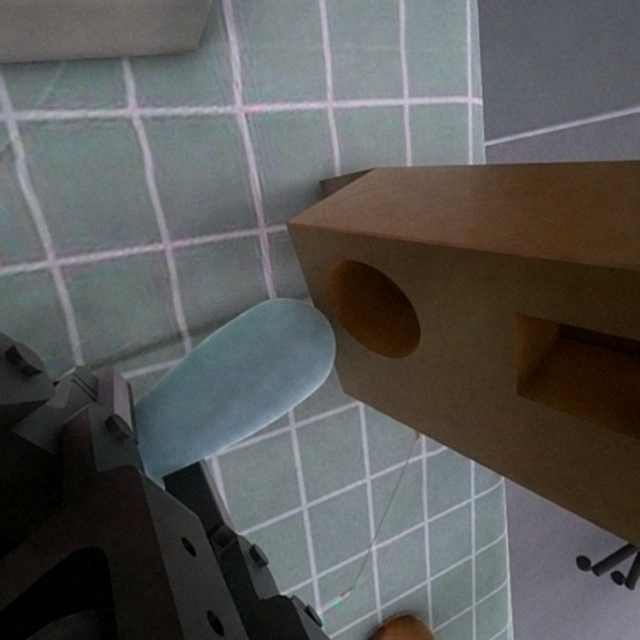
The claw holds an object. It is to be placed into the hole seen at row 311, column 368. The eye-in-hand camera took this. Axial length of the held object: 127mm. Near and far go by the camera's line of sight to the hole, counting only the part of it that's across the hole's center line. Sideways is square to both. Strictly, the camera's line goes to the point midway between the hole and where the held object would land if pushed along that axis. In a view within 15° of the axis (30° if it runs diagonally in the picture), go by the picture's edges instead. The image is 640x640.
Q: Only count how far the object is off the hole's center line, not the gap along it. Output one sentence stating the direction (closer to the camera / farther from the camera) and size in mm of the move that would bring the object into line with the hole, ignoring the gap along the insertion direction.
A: Move it 20 mm closer to the camera.
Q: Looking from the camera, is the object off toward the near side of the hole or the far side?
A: Far side
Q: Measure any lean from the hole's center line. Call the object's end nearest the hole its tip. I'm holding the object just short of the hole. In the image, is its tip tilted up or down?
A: Down
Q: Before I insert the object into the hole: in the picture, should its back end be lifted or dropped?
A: Dropped
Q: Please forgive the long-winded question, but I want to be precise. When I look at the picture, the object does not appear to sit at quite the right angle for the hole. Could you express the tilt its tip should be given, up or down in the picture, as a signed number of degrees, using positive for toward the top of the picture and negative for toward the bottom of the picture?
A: +3.8°
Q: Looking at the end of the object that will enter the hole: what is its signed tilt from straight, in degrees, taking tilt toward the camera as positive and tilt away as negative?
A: 5.8°
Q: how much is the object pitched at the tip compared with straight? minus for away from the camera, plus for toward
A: +5.8°
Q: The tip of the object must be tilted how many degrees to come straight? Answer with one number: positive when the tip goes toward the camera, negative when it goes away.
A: -5.8°
